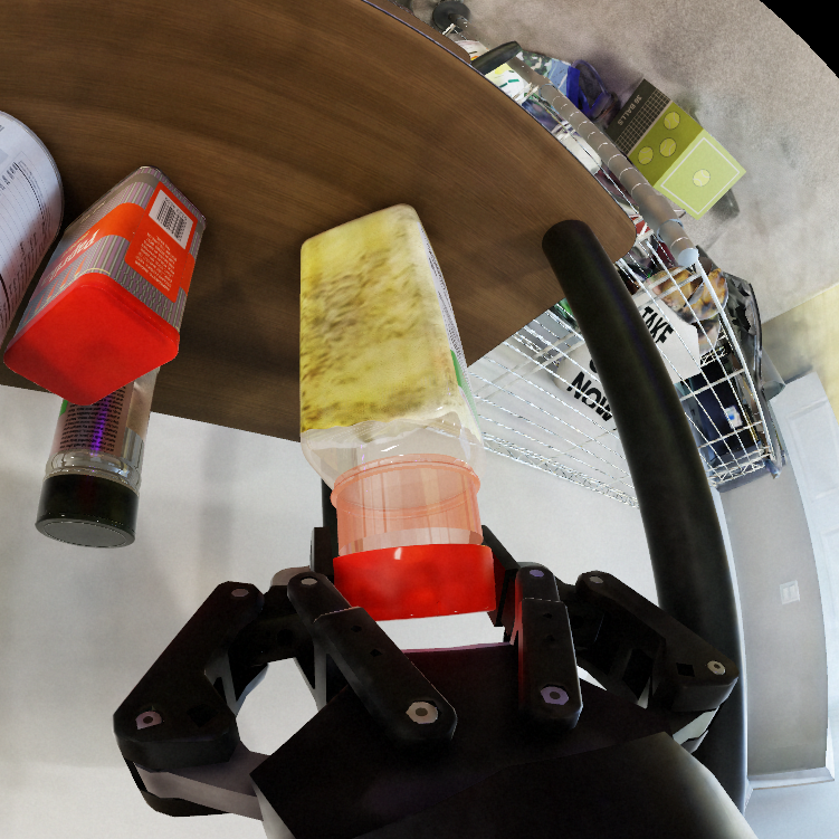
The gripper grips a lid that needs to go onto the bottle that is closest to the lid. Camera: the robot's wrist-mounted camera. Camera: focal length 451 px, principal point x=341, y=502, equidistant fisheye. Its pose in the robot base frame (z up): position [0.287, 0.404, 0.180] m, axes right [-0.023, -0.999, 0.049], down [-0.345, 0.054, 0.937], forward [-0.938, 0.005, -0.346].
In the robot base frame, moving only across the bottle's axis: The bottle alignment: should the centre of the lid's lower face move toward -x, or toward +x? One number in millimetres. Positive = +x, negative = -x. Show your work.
Move to the right ≈ 0.9 mm, along [0.14, -0.99, 0.00]
Move further from the camera ≈ -2.1 mm, along [-0.99, -0.14, 0.00]
x: 0.9 × 0.14 + -2.1 × -0.99 = 2.2 mm
Answer: 2.2
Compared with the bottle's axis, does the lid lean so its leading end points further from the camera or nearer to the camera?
nearer
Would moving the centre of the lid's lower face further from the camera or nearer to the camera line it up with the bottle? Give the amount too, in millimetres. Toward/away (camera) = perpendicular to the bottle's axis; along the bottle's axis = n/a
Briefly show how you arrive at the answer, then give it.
Leading end at x=409, y=558, bottle at x=406, y=497
Gap along the axis ≈ 21.0 mm
Pushed straight on, it lands at x=403, y=499
Its miss has a component of 2.1 px further from the camera
Scale that way ≈ 0.99 px/mm
Offset = 2.1 / 0.99 = 2.1 mm
Answer: nearer, 2.1 mm
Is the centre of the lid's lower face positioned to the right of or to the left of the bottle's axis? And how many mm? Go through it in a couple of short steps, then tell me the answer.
Leading end at x=409, y=558, bottle at x=406, y=497
Gap along the axis ≈ 21.0 mm
Pushed straight on, it lands at x=403, y=499
Its miss has a component of 2.5 px to the left
Scale that way ≈ 2.87 px/mm
Offset = 2.5 / 2.87 = 0.9 mm
Answer: left, 0.9 mm
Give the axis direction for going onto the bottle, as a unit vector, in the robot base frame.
[0.00, 0.00, -1.00]
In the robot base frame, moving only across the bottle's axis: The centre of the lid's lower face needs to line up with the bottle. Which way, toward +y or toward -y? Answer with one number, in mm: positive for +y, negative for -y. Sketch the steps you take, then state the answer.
Move to the right ≈ 0.9 mm, along [0.14, -0.99, 0.00]
Move further from the camera ≈ -2.1 mm, along [-0.99, -0.14, 0.00]
y: 0.9 × -0.99 + -2.1 × -0.14 = -0.6 mm
Answer: -0.6
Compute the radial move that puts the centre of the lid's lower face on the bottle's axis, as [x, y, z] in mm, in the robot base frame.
[2.2, -0.5, 0.0]
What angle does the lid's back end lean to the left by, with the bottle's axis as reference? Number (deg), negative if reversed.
1
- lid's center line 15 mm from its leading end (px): x=412, y=602
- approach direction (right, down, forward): [-0.05, -0.94, 0.35]
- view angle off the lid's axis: 83°
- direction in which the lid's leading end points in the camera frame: [-0.05, -0.96, 0.26]
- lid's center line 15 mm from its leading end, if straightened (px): x=413, y=602
